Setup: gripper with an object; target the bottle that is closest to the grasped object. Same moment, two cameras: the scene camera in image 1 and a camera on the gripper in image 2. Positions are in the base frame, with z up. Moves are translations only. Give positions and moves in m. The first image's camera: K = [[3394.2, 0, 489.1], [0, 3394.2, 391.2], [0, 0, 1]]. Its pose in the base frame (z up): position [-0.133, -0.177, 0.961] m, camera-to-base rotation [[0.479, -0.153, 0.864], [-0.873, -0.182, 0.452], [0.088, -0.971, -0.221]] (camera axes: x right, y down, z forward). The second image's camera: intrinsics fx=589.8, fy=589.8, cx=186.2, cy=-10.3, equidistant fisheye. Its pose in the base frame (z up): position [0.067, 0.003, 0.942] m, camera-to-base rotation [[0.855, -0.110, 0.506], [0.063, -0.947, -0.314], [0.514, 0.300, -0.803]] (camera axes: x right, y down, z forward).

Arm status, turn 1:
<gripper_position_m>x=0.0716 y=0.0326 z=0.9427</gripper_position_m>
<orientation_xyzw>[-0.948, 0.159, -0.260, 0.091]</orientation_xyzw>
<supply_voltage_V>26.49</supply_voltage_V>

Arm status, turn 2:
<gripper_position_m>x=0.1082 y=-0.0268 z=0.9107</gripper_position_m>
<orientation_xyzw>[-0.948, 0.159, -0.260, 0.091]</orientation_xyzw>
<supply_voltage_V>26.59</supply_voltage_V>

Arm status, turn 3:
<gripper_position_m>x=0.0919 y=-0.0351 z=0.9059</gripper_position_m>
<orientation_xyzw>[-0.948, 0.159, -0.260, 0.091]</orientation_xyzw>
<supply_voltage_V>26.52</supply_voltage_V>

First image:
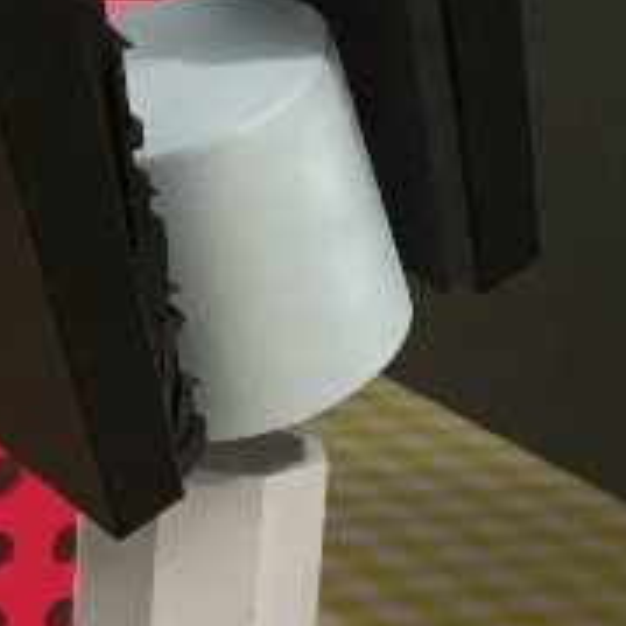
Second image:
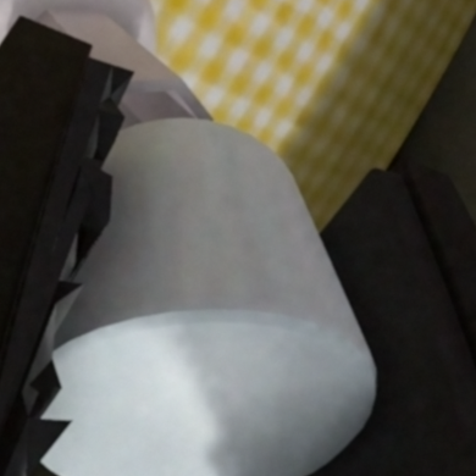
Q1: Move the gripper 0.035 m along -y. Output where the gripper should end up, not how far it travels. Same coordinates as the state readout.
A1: x=0.0919 y=-0.0701 z=0.9059
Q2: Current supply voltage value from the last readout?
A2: 26.52 V
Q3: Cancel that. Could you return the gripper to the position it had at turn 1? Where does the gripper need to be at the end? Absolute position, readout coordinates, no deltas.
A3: x=0.0716 y=0.0326 z=0.9427
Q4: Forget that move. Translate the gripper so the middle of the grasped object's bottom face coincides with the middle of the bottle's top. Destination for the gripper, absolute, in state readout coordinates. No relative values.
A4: x=0.0910 y=-0.0315 z=0.8975
